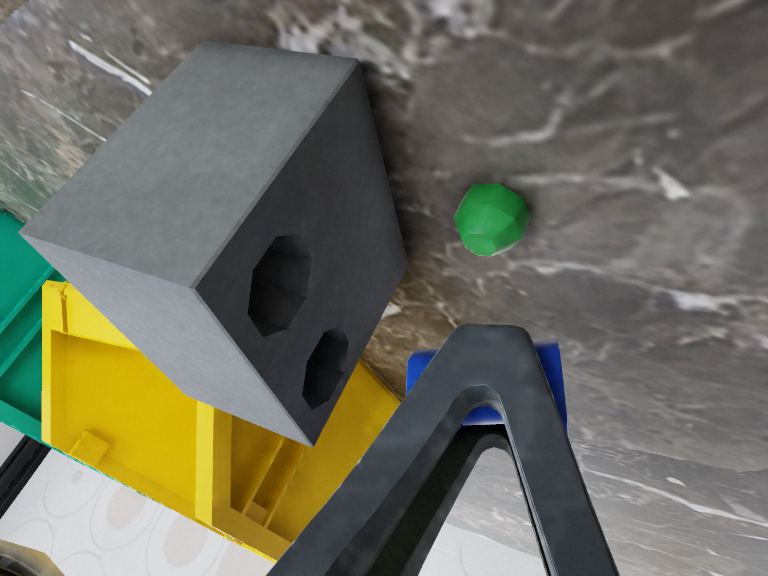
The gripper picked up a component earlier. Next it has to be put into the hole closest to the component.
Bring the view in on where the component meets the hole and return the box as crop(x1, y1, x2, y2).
crop(120, 136, 560, 576)
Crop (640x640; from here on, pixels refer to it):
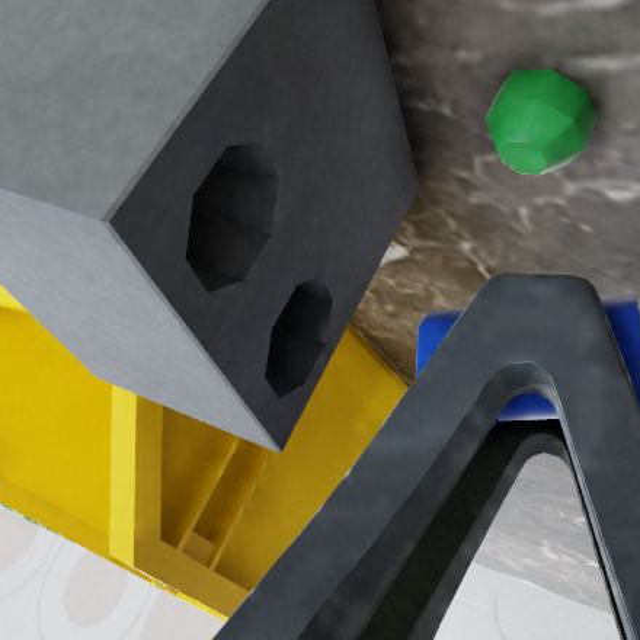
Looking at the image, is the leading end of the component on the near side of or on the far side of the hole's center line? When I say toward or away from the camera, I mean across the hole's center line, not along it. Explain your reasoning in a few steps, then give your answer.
Leading end at [430, 379], hole at [300, 336]
Gap along the axis ≈ 23.0 mm
Pushed straight in, it lands at [287, 329]
Its miss has a component of 15.4 px to the near side
Scale that way ≈ 2.92 px/mm
Offset = 15.4 / 2.92 = 5.3 mm
Answer: Near side
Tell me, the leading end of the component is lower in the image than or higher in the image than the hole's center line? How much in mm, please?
Higher, 0.4 mm
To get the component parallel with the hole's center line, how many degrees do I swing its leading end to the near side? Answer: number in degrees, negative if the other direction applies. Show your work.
If it were straight, the component would be seen about 74° from end-on
It's seen about 78° from end-on
Its rear end leans 78 - 74 = 4° to the far side, so its leading end points to the near side
Answer: -4
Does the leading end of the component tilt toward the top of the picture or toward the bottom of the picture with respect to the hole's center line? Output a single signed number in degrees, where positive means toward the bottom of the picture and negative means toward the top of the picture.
22
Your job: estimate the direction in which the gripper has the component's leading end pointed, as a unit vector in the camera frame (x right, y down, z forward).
[-0.96, 0.10, 0.25]
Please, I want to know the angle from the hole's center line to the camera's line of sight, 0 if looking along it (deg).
65 degrees
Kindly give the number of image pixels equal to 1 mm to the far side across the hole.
2.8
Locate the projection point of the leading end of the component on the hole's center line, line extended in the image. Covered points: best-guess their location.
[439, 385]
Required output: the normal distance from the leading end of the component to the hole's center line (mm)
5.3 mm
